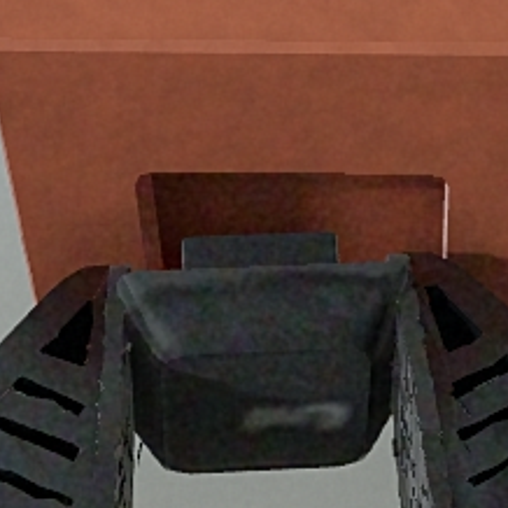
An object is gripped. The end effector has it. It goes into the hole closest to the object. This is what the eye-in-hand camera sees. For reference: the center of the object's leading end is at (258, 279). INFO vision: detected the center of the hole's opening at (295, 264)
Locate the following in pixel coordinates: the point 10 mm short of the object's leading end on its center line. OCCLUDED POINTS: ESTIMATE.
(265, 410)

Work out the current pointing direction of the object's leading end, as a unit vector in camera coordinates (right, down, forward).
[-0.09, -0.72, 0.68]

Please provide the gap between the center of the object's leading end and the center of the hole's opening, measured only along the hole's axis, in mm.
1

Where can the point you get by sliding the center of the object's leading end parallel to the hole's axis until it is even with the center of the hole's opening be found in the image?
(259, 262)

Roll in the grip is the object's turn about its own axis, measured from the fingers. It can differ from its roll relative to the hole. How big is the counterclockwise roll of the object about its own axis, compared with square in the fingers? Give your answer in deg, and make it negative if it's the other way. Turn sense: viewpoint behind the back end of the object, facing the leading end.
-1

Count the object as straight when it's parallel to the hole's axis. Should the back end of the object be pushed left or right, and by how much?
Left, 5°

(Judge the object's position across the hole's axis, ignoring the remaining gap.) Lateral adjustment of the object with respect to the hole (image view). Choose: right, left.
Right

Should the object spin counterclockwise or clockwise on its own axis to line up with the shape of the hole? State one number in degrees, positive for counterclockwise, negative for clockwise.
3

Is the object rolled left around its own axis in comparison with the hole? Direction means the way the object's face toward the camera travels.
no
